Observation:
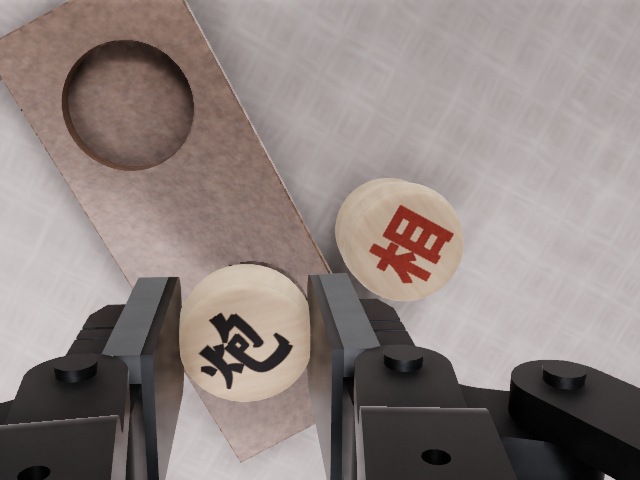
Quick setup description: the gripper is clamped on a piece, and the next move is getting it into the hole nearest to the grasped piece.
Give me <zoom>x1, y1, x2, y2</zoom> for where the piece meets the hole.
<zoom>70, 80, 430, 440</zoom>
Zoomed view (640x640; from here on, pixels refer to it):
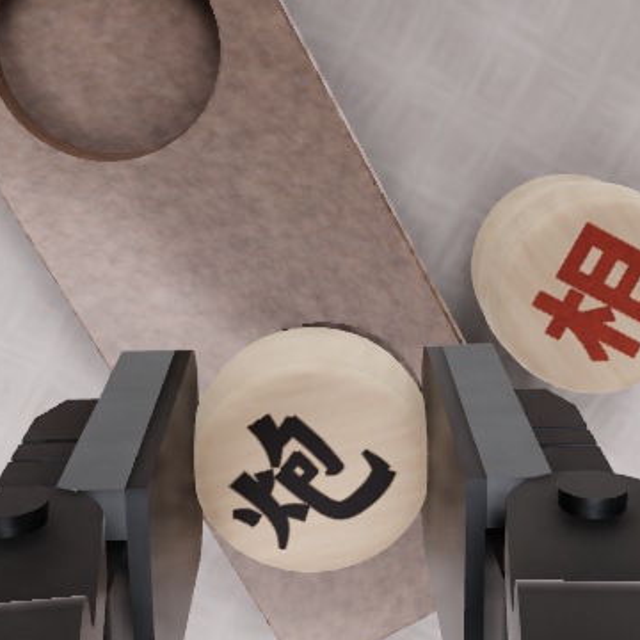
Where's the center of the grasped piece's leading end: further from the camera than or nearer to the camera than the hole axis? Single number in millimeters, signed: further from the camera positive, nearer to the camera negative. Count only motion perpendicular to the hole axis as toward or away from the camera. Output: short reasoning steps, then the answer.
Leading end at [312, 424], hole at [322, 423]
Gap along the axis ≈ 28.1 mm
Pushed straight in, it lands at [309, 347]
Its miss has a component of 77.4 px nearer to the camera
Scale that way ≈ 7.57 px/mm
Offset = 77.4 / 7.57 = 10.2 mm
Answer: -10.2
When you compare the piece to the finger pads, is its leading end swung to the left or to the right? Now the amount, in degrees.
0°
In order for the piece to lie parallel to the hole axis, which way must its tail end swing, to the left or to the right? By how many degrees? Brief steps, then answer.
Leading end at [312, 424]
10 mm back along its center line: [313, 472]
If it were straight, that would be at [314, 459]
The difference has a component of 1.7 px to the left
At about 10.29 px/mm, that's 1.7 / 10.29 = 0.2 mm
Its tail end leans asin(0.2 / 10) = 1° that way, so its leading end points to the right
Answer: 1° right
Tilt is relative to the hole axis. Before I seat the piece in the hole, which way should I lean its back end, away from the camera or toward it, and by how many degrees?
Toward the camera, by 8 degrees.
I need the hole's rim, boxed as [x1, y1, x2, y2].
[215, 322, 427, 521]
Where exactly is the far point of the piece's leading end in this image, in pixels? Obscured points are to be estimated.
[318, 520]
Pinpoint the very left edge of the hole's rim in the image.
[215, 430]
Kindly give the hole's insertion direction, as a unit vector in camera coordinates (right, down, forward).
[-0.11, -0.24, 0.96]
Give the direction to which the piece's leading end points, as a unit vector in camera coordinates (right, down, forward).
[-0.09, -0.38, 0.92]
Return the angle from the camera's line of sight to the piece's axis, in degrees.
28
